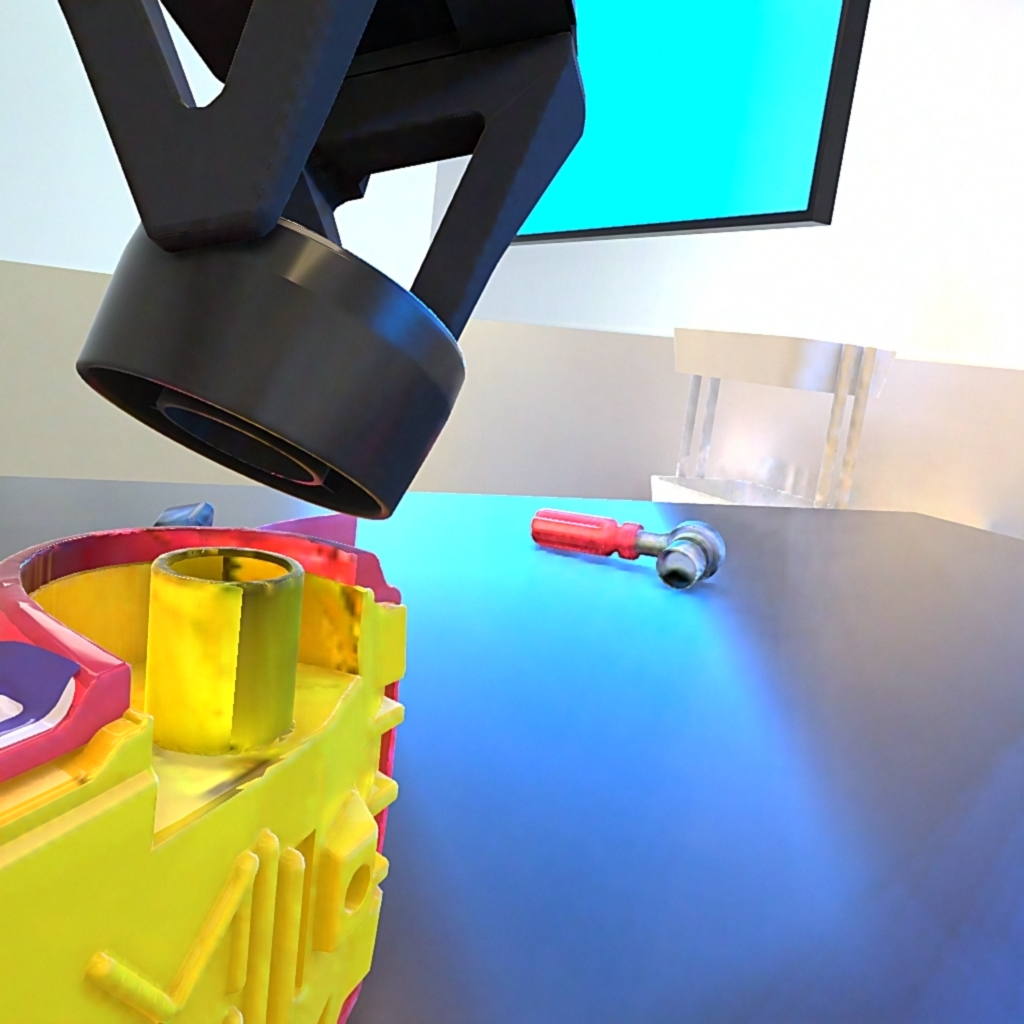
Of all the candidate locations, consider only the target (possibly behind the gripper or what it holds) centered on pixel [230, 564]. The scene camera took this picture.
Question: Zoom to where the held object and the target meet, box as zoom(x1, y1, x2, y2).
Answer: zoom(0, 210, 540, 750)
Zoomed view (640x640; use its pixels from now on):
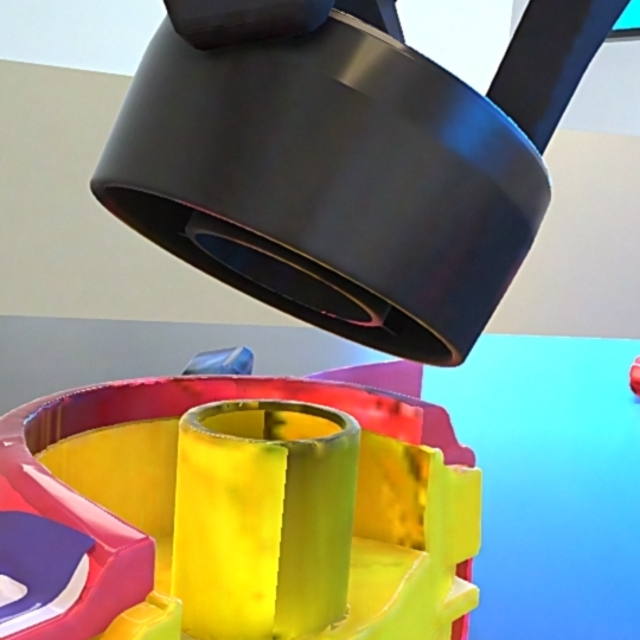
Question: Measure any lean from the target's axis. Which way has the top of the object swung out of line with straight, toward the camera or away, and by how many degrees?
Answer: Away from the camera, 18°
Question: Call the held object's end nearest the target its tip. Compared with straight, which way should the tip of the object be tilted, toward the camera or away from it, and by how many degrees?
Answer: Away from the camera, 18°
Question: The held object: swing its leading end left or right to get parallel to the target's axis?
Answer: right
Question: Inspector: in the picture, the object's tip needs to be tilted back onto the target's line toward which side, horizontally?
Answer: Right
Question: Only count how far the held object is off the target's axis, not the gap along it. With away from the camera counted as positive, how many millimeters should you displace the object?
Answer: 0.8 mm
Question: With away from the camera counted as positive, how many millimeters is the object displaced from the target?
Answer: -0.8 mm
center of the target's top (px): (272, 419)
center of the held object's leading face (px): (283, 284)
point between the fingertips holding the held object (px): (364, 160)
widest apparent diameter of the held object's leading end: 418 px
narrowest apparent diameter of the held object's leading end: 64 px
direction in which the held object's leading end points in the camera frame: [-0.38, 0.90, -0.22]
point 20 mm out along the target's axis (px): (283, 247)
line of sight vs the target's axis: 75 degrees
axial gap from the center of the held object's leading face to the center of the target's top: 16.0 mm
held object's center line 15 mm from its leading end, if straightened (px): (291, 149)
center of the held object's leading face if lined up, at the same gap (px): (281, 282)
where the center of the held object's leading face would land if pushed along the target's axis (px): (274, 421)
